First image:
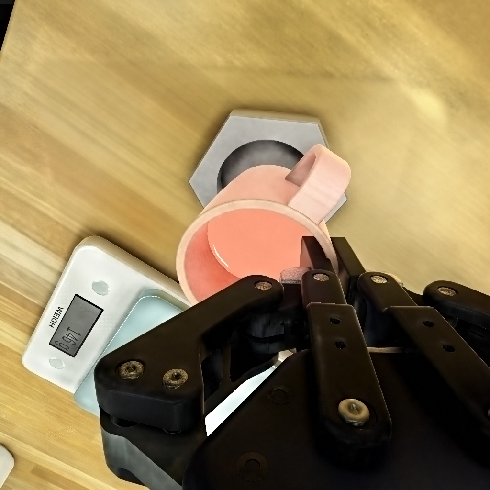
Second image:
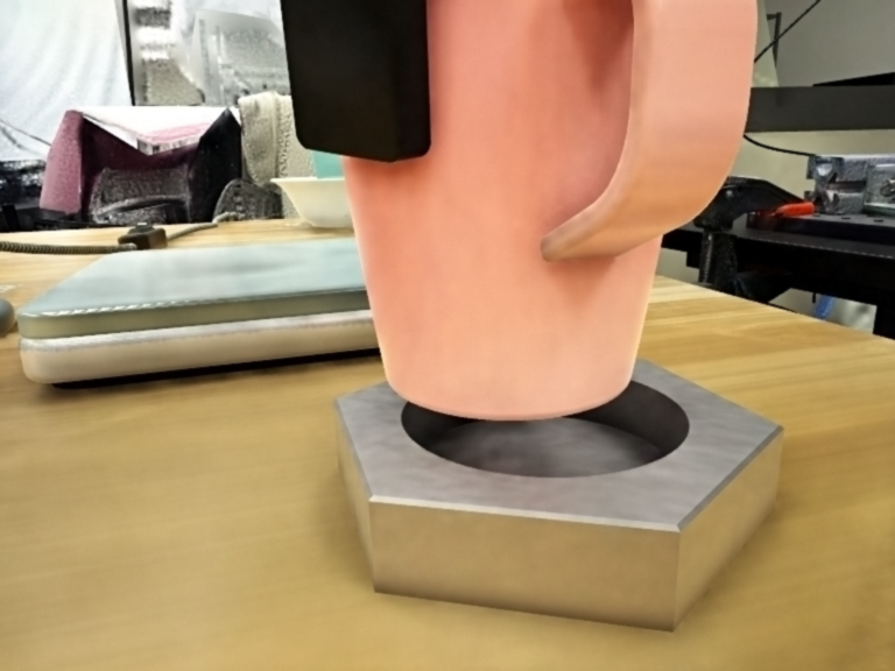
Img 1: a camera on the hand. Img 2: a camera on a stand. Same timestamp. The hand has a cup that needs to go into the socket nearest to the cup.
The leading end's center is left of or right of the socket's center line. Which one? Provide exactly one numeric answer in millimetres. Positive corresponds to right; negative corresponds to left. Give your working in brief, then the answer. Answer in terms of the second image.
Leading end at [506, 376], socket at [540, 410]
Gap along the axis ≈ 6.5 mm
Pushed straight in, it lands at [506, 407]
Its miss has a component of 34.1 px left
Scale that way ≈ 5.06 px/mm
Offset = 34.1 / 5.06 = 6.7 mm
Answer: -6.7
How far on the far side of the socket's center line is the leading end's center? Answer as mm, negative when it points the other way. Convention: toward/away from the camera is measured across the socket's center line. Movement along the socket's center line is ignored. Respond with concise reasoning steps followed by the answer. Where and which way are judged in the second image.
The second image: leading end at [506, 376], socket at [540, 410]
The first image: leading end at [269, 206], socket at [266, 190]
Let g be the gap along the axis, d the offset away from the second image's camera, and s the offset to the right in the second image
s ≈ -6.7 mm
In the second image it looks 6.5 mm out along the axis: 0.93 g + 0.38 d + 0.01 s = 6.5
In the first image it looks 3.7 mm across the axis (right is positive): -0.71 d - 0.7 s = 3.7
Solving: g = 6.5 mm, d = 1.4 mm
Answer: 1.4
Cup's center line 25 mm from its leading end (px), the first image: [264, 227]
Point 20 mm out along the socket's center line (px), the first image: [262, 205]
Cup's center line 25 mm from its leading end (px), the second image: [506, 250]
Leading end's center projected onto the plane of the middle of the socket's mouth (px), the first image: [270, 201]
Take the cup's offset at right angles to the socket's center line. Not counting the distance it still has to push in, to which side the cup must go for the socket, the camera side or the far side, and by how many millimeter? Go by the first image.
To the camera side, 5.9 mm.
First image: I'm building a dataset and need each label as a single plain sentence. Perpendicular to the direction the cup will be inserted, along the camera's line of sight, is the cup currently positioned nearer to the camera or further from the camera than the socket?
It is positioned further from the camera.
